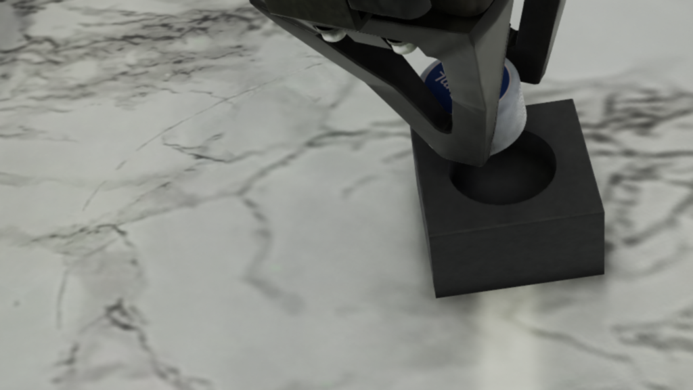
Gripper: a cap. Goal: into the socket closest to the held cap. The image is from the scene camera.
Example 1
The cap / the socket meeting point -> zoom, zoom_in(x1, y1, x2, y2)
zoom_in(340, 10, 620, 290)
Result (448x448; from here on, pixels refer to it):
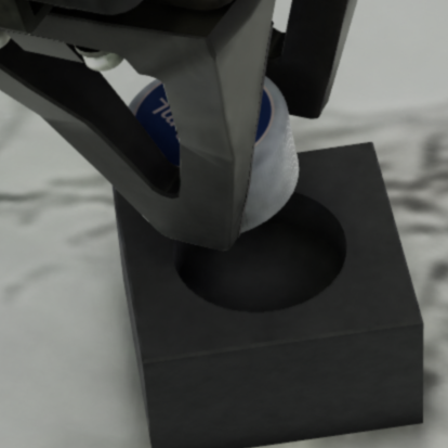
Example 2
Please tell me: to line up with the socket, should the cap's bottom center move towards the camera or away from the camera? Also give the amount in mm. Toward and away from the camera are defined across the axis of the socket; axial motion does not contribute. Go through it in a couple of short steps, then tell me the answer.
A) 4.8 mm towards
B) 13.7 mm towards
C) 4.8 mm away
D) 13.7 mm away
Bottom at (214, 177), socket at (259, 248)
Gap along the axis ≈ 14.1 mm
Pushed straight in, it lands at (219, 232)
Its miss has a component of 18.7 px away from the camera
Scale that way ≈ 3.87 px/mm
Offset = 18.7 / 3.87 = 4.8 mm
Answer: A
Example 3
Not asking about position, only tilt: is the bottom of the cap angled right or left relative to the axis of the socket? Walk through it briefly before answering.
Bottom at (214, 177)
10 mm back along its center line: (206, 138)
If it were straight, that would be at (211, 137)
The difference has a component of 4.9 px left
At about 5.64 px/mm, that's 4.9 / 5.64 = 0.9 mm
Its tail end leans asin(0.9 / 10) = 5° that way, so its bottom points right
Answer: Right
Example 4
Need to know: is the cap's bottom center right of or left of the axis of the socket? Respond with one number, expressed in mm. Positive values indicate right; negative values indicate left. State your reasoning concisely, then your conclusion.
Bottom at (214, 177), socket at (259, 248)
Gap along the axis ≈ 14.1 mm
Pushed straight in, it lands at (219, 232)
Its miss has a component of 39.1 px left
Scale that way ≈ 5.45 px/mm
Offset = 39.1 / 5.45 = 7.2 mm
Answer: -7.2
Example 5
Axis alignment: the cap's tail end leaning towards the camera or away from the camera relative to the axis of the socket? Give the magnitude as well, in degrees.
Towards, 1°
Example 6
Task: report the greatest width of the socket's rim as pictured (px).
174 px
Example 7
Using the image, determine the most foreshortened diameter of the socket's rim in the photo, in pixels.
123 px
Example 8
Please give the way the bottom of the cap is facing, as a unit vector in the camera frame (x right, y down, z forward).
[0.20, 0.66, 0.73]
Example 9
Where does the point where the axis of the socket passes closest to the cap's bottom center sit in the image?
(255, 193)
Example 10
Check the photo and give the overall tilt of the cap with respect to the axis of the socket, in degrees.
5°
